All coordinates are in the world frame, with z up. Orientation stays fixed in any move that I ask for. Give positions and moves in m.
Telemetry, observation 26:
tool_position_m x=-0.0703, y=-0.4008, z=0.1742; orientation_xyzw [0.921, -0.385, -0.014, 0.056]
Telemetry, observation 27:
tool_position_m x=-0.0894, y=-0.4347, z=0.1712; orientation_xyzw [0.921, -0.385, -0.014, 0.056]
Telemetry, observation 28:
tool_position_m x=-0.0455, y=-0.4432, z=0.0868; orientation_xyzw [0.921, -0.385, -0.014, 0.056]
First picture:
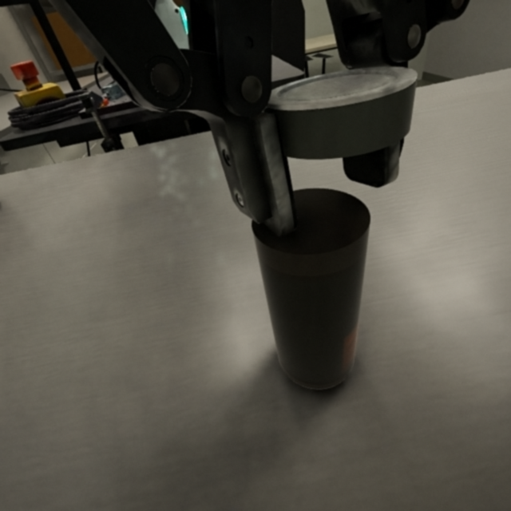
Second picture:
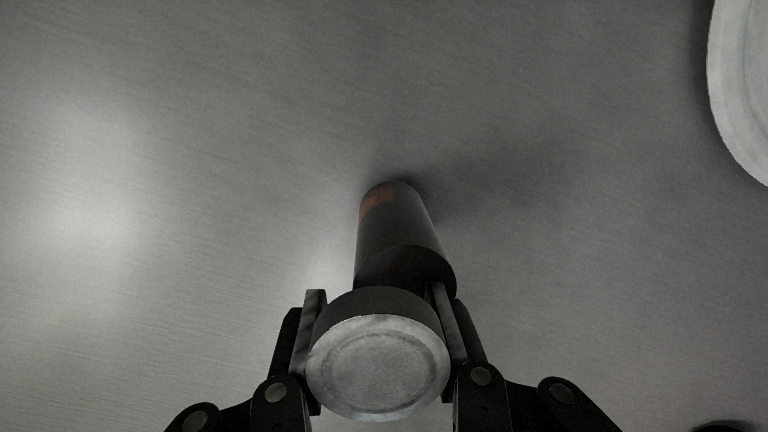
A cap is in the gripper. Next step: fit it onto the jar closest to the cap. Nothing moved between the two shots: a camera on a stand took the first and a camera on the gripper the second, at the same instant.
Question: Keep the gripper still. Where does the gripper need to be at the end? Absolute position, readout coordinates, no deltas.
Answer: x=-0.0455, y=-0.4432, z=0.0868
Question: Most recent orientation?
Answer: [0.921, -0.385, -0.014, 0.056]
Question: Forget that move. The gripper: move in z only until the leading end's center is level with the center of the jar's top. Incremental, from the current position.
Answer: x=0.0000, y=0.0000, z=-0.0252
